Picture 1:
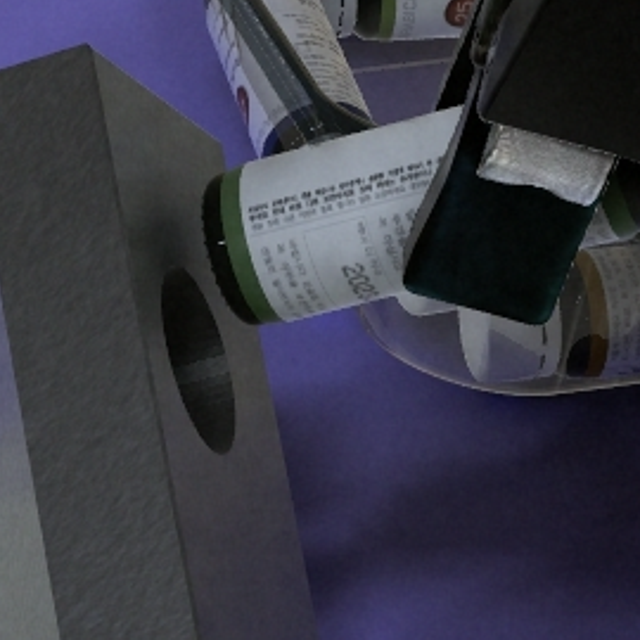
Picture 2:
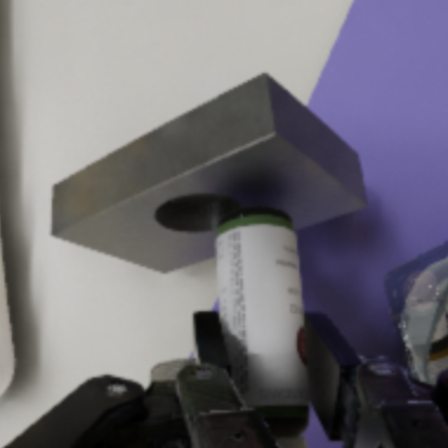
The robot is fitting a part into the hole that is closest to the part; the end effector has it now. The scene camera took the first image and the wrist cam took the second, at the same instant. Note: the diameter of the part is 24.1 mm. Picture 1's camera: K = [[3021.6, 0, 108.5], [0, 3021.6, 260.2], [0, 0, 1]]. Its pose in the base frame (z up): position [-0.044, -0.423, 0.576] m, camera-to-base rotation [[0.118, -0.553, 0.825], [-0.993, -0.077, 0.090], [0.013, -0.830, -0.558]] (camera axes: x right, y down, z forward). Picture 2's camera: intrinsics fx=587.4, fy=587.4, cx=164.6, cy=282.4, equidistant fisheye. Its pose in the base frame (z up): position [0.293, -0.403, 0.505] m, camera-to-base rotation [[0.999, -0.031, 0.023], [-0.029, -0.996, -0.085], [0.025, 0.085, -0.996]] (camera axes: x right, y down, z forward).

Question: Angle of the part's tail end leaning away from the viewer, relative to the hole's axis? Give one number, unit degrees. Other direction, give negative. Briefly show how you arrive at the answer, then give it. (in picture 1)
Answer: If it were straight, the part would be seen about 74° from end-on
It's seen about 74° from end-on
Its tail end leans 74 - 74 = 0°
Final answer: 0

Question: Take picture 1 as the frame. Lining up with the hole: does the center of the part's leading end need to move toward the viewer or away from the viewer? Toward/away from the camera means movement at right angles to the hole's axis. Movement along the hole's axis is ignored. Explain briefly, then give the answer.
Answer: Picture 1: leading end at (225, 253), hole at (199, 359)
Picture 2: leading end at (254, 219), hole at (199, 214)
Let g be the gap along the axis, d the offset away from picture 1's camera, and s the offset downward in picture 1
s ≈ -14.0 mm
In picture 1 it looks 7.8 mm out along the axis: 0.96 g + 0.28 d = 7.8
In picture 2 it looks 16.5 mm across the axis (right is positive): 0.8 d - 0.6 s = 16.5
Solving: g = 5.2 mm, d = 10.1 mm
Final answer: Toward
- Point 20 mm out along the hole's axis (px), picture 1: (329, 324)
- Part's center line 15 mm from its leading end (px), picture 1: (321, 228)
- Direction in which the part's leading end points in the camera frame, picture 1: [-0.92, 0.24, 0.31]
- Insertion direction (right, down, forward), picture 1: [-0.92, 0.26, 0.30]
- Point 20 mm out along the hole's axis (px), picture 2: (203, 274)
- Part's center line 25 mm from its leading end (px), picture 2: (260, 299)
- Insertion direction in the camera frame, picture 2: [-0.04, -0.95, 0.32]
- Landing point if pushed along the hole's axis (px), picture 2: (252, 204)
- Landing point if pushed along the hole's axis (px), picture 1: (192, 262)
